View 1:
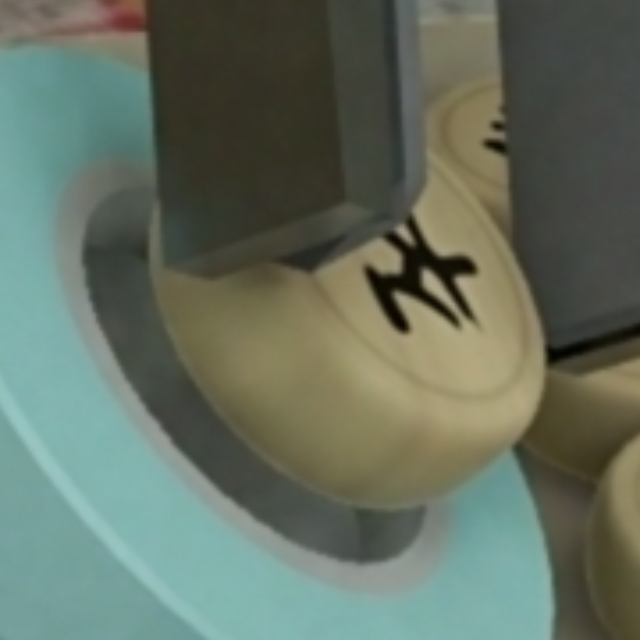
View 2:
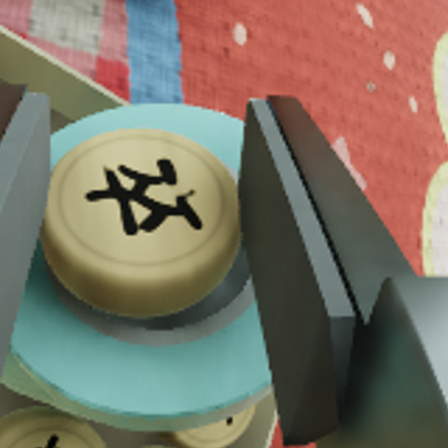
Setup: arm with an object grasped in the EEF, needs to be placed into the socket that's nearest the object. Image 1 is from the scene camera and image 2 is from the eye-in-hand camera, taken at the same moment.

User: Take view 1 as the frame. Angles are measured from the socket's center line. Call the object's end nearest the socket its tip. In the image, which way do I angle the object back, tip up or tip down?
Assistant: Tip down
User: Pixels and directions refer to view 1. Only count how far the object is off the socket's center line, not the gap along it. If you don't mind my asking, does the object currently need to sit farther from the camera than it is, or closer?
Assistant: closer
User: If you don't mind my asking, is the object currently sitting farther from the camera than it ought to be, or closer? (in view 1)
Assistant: farther
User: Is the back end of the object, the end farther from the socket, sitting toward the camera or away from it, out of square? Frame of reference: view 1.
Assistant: Toward the camera
